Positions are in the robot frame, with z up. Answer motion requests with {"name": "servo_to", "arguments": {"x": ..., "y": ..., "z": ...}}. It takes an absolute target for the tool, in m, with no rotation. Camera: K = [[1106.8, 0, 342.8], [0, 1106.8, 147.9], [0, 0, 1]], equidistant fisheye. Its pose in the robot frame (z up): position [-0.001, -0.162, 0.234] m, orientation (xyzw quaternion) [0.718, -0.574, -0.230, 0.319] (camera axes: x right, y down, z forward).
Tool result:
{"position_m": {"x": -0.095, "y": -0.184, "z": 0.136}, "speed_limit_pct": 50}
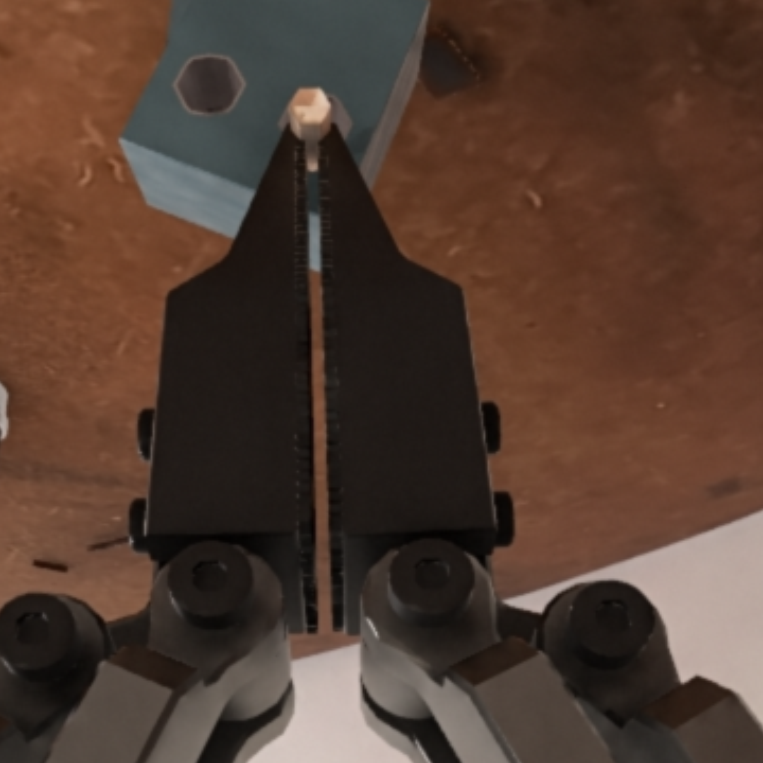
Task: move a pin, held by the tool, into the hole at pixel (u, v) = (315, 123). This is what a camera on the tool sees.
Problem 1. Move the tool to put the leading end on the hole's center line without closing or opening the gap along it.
{"name": "servo_to", "arguments": {"x": -0.092, "y": -0.184, "z": 0.129}}
